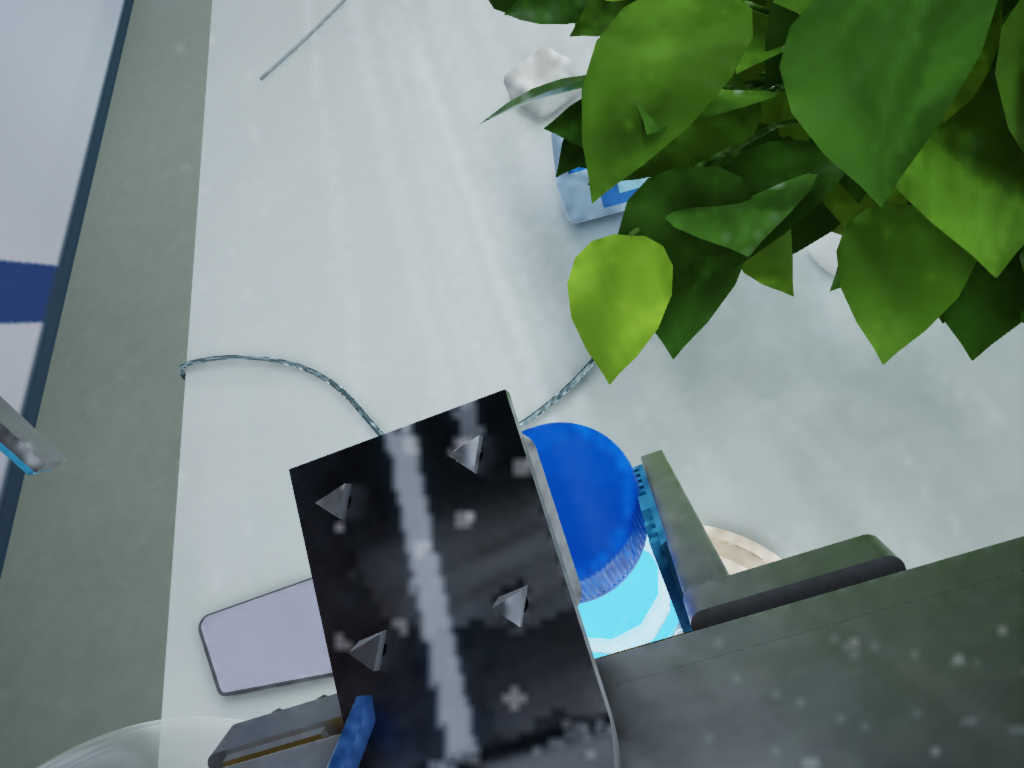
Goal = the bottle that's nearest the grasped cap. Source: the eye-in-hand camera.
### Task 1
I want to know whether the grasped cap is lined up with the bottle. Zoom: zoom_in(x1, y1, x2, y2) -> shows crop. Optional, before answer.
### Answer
zoom_in(480, 380, 780, 680)
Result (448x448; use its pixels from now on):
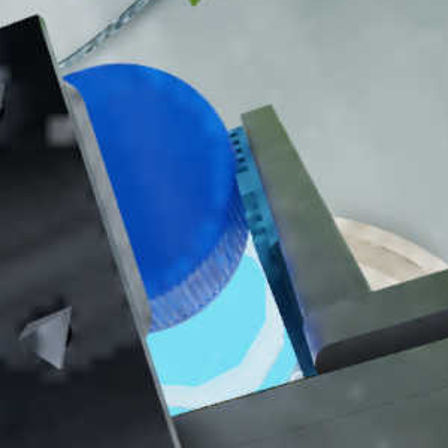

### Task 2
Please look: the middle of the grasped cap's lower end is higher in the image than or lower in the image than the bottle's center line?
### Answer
Higher

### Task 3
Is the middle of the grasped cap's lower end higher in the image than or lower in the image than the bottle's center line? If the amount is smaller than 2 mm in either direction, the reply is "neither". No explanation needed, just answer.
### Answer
Higher

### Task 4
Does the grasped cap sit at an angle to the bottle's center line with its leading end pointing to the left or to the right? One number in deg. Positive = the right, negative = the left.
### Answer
-1
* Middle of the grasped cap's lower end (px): (133, 216)
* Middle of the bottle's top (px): (177, 294)
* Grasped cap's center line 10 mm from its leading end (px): (119, 197)
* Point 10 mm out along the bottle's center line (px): (166, 279)
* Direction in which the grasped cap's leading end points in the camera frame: [0.30, 0.50, 0.81]
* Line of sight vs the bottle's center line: 18°
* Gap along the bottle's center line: 20.9 mm
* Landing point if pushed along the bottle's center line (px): (159, 251)
